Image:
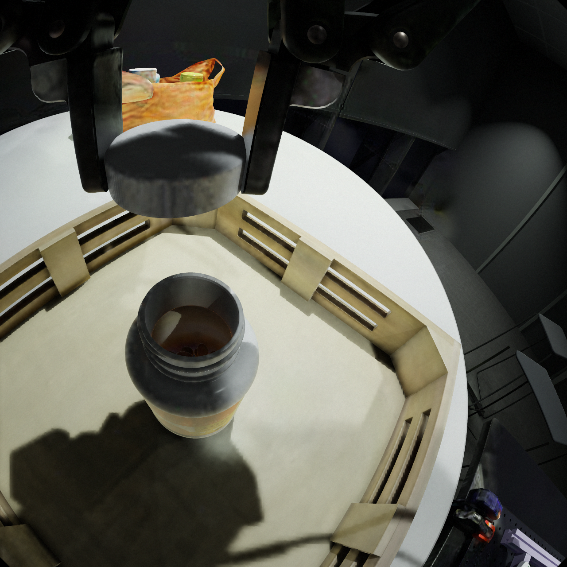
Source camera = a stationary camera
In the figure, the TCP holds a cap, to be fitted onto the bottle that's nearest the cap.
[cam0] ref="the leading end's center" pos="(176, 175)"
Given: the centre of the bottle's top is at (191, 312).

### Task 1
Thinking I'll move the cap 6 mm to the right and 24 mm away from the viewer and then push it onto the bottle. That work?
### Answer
Not yet. That move goes the wrong way. Tilt the cap's rear end 3° to the right and 2° away from the viewer, pivoting on its leading end. Move the cap 6 mm to the right and 24 mm toward the viewer. Then slide it straight on.
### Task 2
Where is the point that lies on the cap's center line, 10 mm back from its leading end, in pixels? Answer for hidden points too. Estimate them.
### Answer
(176, 145)
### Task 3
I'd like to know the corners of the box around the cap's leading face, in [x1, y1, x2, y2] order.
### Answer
[108, 147, 243, 218]
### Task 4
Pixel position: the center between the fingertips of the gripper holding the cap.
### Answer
(175, 179)
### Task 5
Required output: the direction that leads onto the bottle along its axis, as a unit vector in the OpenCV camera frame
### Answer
[-0.28, 0.63, 0.73]
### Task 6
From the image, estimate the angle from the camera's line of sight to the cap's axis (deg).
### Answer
59
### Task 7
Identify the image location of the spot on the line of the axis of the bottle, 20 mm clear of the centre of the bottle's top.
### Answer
(192, 271)
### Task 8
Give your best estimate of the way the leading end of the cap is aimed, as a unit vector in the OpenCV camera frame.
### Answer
[-0.23, 0.60, 0.76]
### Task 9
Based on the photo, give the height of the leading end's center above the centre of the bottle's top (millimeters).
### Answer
35
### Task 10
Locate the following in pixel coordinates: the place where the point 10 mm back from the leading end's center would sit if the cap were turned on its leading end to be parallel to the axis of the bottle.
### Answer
(178, 144)
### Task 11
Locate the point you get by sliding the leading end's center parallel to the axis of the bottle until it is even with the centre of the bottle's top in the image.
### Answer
(174, 258)
